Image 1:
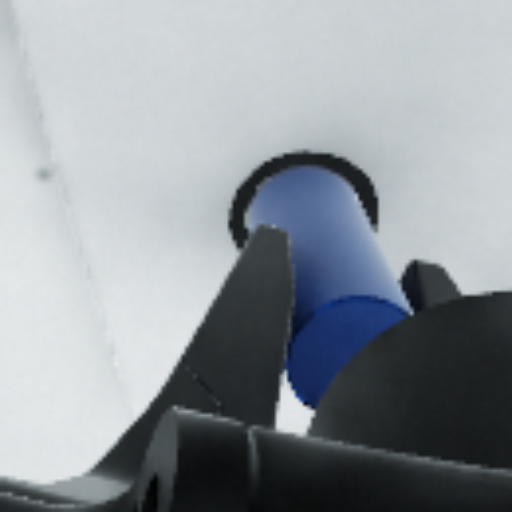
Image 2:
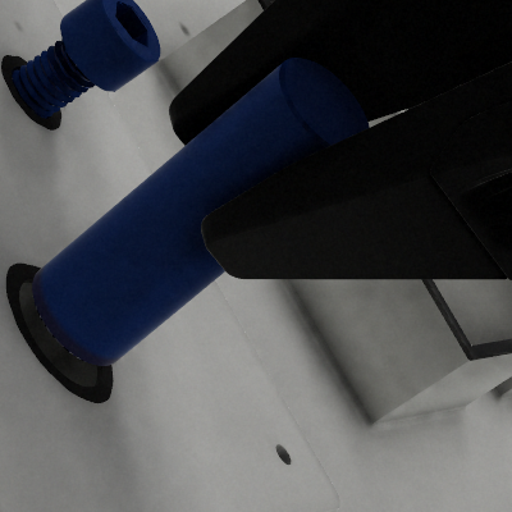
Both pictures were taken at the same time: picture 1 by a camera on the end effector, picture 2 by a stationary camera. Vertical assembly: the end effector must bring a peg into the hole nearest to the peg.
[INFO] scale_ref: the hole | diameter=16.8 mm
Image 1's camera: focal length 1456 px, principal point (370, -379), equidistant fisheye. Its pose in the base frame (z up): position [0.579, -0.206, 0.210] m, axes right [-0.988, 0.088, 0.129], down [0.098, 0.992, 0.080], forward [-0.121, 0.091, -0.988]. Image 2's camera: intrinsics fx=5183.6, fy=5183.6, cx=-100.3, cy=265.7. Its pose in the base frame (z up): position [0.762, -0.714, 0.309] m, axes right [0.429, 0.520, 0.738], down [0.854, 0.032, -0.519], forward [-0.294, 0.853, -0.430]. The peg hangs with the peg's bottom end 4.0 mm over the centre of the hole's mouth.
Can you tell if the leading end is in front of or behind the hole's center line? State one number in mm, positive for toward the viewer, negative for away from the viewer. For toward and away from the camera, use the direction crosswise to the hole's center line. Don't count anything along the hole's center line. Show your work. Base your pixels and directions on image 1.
Image 1: leading end at (304, 216), hole at (304, 217)
Image 2: leading end at (75, 318), hole at (61, 332)
Let g be the gap along the axis, d the offset away from image 1's camera, and s the offset to the right in image 1
s ≈ 0.0 mm
In image 1 it looks -0.1 mm out along the axis: 0.48 g + 0.88 d = -0.1
In image 2 it looks 2.7 mm out along the axis: 0.91 g + 0.4 d + 0.1 s = 2.7
Solving: g = 4.0 mm, d = -2.3 mm
So: 2.3
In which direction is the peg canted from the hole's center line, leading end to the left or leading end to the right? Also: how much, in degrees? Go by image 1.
Left, 3°
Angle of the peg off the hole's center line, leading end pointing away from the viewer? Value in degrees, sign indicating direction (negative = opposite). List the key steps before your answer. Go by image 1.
If it were straight, the peg would be seen about 28° from end-on
It's seen about 21° from end-on
Its tail end leans 28 - 21 = 7° toward the viewer, so its leading end points away from the viewer
So: 7
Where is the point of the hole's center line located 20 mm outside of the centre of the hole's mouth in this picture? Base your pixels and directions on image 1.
(317, 285)
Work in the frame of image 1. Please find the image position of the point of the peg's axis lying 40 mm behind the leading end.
(344, 325)
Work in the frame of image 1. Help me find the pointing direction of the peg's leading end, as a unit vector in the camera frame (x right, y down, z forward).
[-0.16, 0.07, 0.98]
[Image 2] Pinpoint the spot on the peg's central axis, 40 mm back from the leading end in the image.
(274, 148)
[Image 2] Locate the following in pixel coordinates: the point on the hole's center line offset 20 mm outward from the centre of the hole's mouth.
(173, 256)
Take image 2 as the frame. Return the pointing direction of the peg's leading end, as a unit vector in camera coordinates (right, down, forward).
[-0.63, 0.56, 0.53]
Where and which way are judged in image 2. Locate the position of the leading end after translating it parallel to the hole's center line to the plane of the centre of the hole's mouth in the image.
(53, 333)
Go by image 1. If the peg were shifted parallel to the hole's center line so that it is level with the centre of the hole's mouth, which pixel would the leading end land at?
(301, 204)
